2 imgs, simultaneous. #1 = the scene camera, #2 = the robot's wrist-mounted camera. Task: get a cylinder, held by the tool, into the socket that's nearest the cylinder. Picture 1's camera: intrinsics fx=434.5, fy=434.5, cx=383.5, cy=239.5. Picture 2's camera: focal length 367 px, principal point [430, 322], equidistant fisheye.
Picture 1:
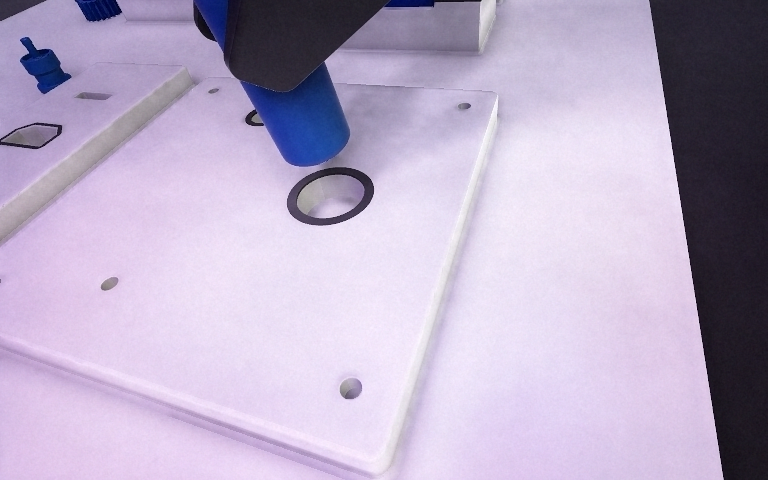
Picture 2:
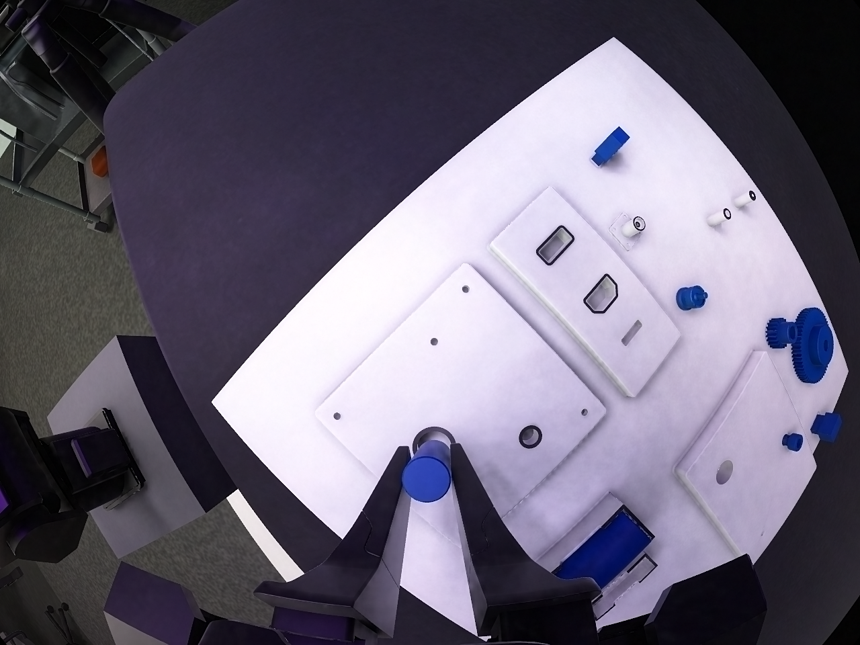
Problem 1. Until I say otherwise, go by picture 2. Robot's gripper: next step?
Swing the cylinder's back end 3.5 degrees right and 9.2 degrees away from the camera, pivoting on its leading end. Then push it straight in.
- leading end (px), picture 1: [316, 141]
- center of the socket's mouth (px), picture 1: [330, 194]
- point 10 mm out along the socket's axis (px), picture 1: [321, 161]
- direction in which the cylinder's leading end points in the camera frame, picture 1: [0.23, 0.57, 0.79]
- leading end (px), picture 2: [434, 456]
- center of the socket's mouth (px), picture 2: [434, 447]
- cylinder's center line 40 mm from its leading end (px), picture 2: [428, 474]
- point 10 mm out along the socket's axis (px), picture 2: [434, 453]
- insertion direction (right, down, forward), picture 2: [0.00, 0.05, 1.00]
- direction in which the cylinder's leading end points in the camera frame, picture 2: [0.06, 0.21, 0.98]
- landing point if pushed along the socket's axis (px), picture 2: [433, 447]
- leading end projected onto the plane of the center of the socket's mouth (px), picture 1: [330, 194]
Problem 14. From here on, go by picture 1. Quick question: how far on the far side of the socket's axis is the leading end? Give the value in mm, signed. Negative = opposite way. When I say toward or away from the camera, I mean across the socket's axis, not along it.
-0.3
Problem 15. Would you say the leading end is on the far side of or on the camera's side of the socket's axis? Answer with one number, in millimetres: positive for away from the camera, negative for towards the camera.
-0.3
